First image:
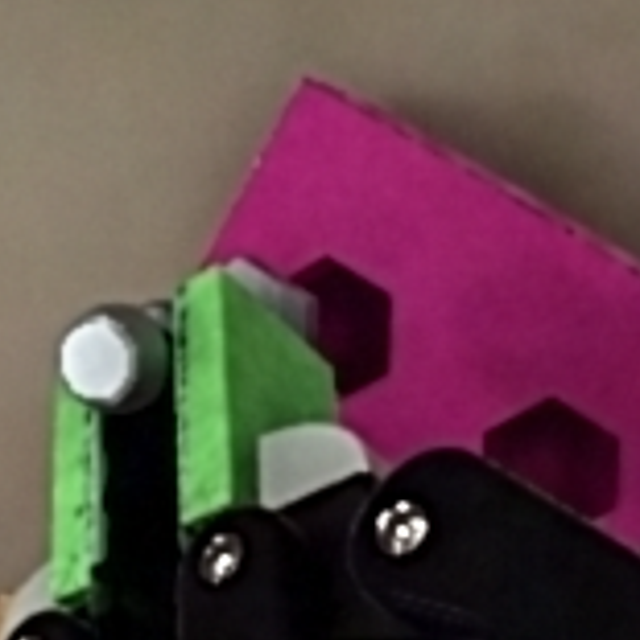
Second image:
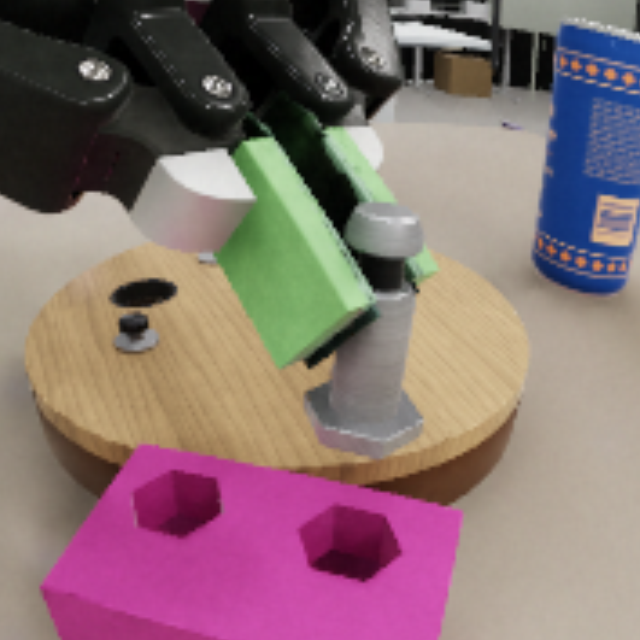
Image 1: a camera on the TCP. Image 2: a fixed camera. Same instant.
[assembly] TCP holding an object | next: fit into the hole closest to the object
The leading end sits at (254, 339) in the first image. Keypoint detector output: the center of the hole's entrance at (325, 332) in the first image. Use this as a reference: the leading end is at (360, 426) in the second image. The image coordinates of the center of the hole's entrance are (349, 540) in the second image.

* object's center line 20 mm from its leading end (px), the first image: (183, 349)
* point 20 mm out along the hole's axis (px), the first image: (280, 337)
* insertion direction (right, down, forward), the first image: [0.41, -0.10, 0.91]
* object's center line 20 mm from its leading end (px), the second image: (374, 327)
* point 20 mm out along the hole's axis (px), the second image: (356, 467)
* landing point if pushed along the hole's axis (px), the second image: (349, 541)
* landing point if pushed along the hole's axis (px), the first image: (325, 330)

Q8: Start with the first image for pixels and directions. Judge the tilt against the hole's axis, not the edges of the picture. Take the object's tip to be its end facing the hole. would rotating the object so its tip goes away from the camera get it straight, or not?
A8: yes

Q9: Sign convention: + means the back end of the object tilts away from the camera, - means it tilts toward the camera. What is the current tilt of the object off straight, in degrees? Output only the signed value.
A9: +3.6
